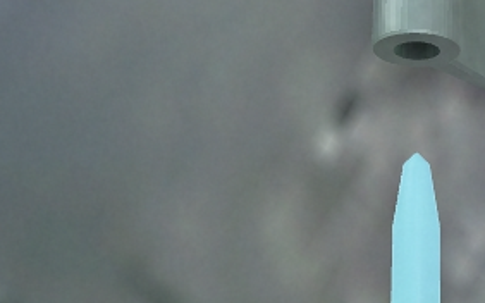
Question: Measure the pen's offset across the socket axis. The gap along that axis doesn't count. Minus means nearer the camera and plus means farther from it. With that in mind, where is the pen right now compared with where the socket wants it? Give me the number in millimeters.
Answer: -3.6 mm
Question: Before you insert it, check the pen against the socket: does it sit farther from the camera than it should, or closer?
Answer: Closer
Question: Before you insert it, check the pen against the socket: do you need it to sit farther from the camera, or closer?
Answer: Farther
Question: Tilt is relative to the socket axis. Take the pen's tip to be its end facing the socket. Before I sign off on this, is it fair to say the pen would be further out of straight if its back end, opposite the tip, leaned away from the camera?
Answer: Yes
